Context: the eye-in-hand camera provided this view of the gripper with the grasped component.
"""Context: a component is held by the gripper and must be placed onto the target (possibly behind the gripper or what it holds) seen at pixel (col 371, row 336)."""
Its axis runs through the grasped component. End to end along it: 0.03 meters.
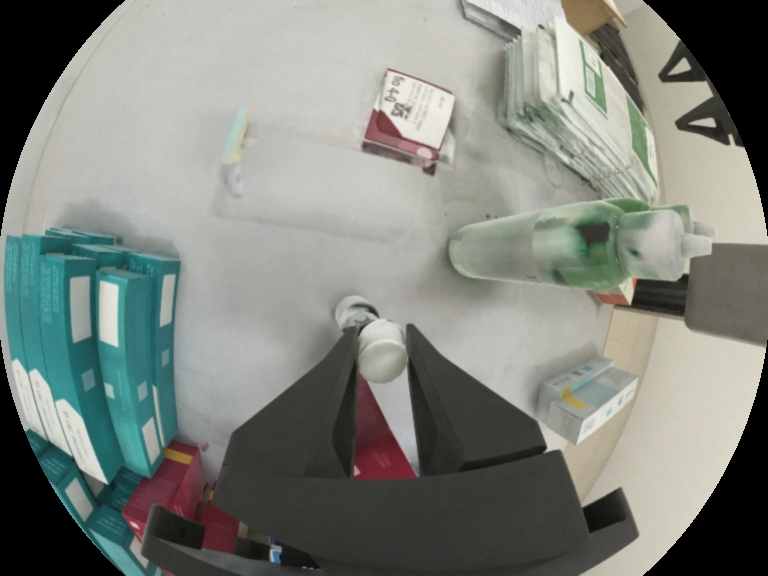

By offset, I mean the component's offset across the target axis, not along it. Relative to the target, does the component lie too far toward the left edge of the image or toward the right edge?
It lies too far toward the right edge.
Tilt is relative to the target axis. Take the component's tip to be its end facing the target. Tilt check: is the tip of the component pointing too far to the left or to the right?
right
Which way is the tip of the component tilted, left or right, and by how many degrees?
Right, 12 degrees
